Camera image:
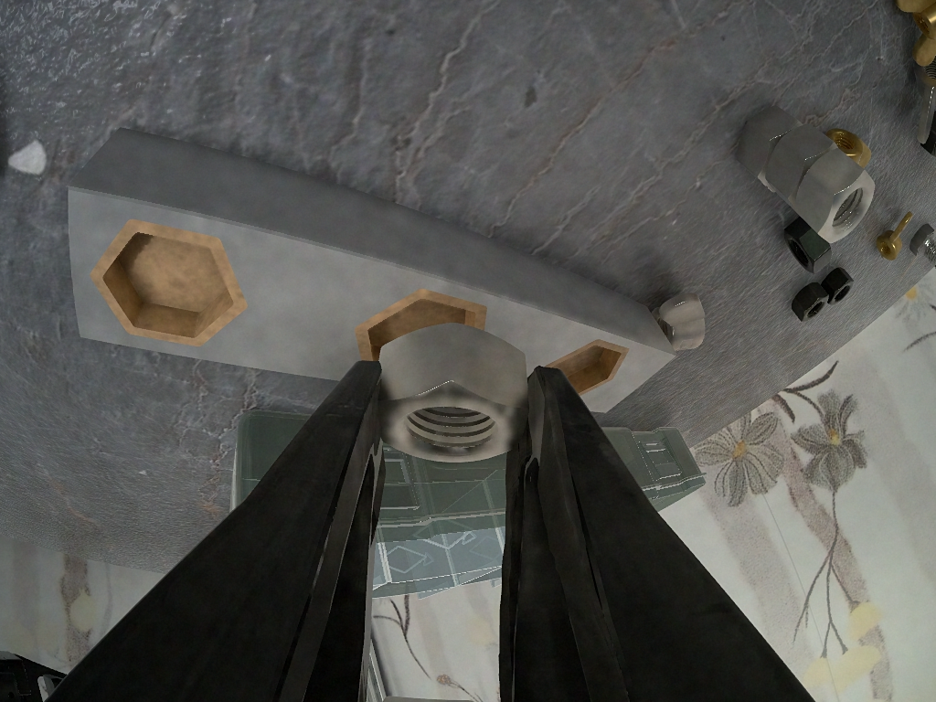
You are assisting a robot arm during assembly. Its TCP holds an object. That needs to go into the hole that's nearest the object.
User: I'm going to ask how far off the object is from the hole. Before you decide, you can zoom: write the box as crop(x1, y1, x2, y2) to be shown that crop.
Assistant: crop(230, 120, 660, 550)
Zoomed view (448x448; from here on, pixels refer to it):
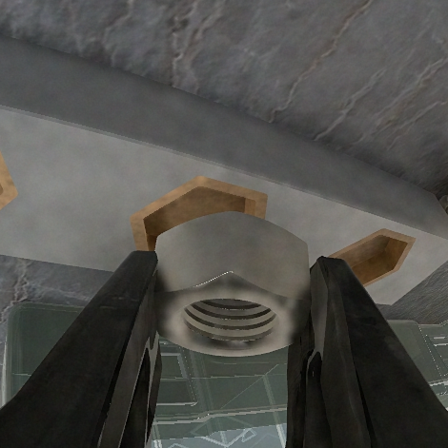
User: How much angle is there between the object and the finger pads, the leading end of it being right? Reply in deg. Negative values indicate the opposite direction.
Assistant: 0
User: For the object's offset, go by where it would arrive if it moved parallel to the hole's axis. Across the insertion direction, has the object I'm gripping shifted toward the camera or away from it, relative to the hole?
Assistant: It has shifted toward the camera.
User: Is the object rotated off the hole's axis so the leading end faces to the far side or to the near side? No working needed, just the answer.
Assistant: far side
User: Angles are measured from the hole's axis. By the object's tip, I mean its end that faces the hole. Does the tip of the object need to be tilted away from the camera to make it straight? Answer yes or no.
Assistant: no
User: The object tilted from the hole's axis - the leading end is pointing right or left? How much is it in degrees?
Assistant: 16° right
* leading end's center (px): (231, 258)
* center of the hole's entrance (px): (200, 230)
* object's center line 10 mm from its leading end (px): (228, 310)
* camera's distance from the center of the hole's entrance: 10.1 cm
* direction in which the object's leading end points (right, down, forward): [0.02, -0.79, 0.62]
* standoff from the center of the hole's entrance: 2.1 cm
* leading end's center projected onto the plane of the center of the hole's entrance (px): (207, 172)
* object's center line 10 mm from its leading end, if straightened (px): (246, 309)
